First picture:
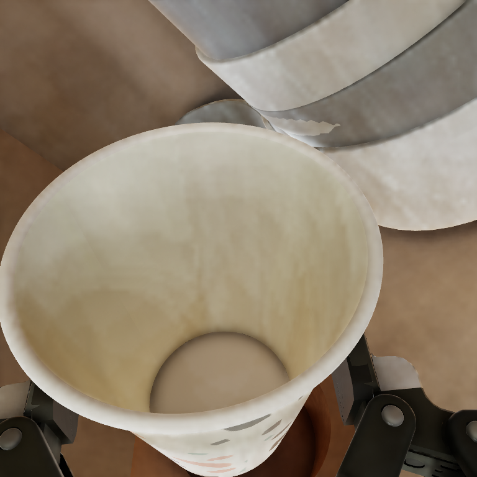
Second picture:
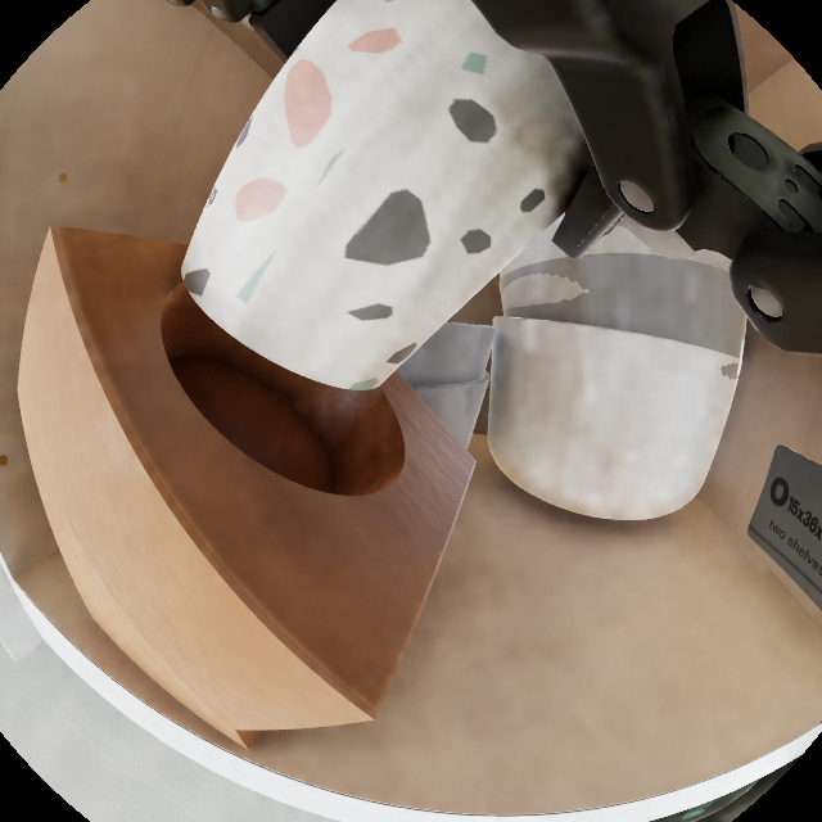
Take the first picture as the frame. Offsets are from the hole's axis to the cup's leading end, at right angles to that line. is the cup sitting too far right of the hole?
no
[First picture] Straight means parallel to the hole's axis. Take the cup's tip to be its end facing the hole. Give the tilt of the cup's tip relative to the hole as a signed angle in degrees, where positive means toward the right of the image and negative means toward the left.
+6°
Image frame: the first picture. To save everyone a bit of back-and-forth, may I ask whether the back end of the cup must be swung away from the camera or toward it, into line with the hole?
Away
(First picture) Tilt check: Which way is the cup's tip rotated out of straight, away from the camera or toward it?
The tip is rotated 2° away from the camera.
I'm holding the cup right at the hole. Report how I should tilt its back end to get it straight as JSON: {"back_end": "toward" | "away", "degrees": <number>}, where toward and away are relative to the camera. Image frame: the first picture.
{"back_end": "away", "degrees": 2}
